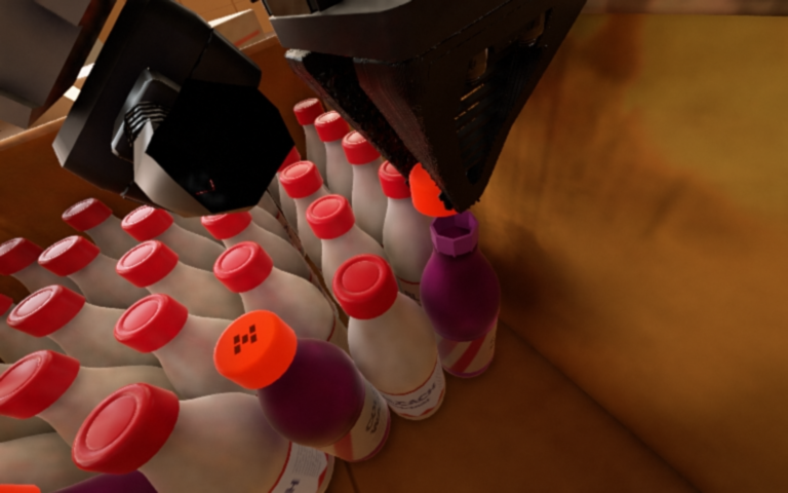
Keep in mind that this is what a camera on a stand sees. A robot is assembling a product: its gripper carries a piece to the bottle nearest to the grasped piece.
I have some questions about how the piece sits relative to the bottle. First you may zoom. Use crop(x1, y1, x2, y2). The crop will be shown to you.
crop(390, 150, 520, 280)
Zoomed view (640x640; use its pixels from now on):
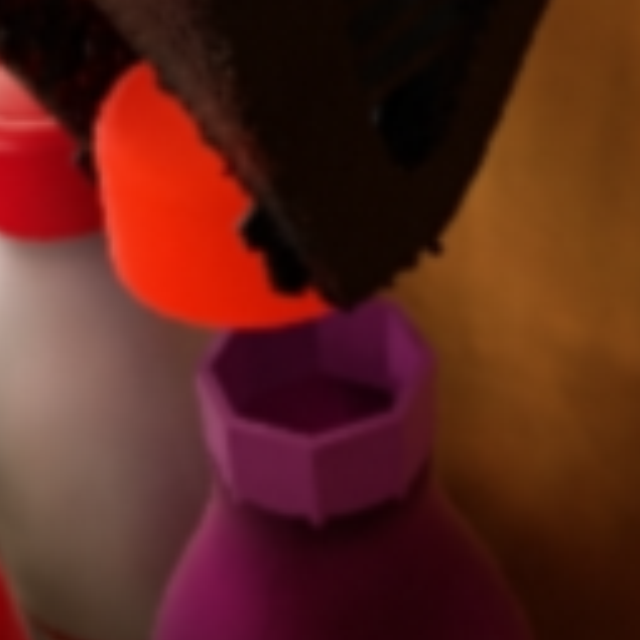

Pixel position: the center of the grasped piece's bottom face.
[258, 228]

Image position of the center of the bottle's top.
[313, 361]

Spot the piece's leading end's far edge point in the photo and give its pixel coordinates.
[252, 144]

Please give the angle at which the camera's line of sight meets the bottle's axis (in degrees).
47°

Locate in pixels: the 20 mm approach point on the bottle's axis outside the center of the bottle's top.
[301, 208]

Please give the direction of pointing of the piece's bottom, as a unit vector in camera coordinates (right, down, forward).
[0.20, 0.67, 0.71]

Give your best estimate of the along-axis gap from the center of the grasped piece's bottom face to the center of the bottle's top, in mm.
13.4 mm

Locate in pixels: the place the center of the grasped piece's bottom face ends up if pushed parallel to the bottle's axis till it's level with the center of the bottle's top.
[269, 326]

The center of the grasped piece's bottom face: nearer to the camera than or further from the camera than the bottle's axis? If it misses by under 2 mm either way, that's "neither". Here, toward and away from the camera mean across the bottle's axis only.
Further

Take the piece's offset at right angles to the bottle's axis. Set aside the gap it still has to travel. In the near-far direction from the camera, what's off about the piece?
It's too far from the camera.
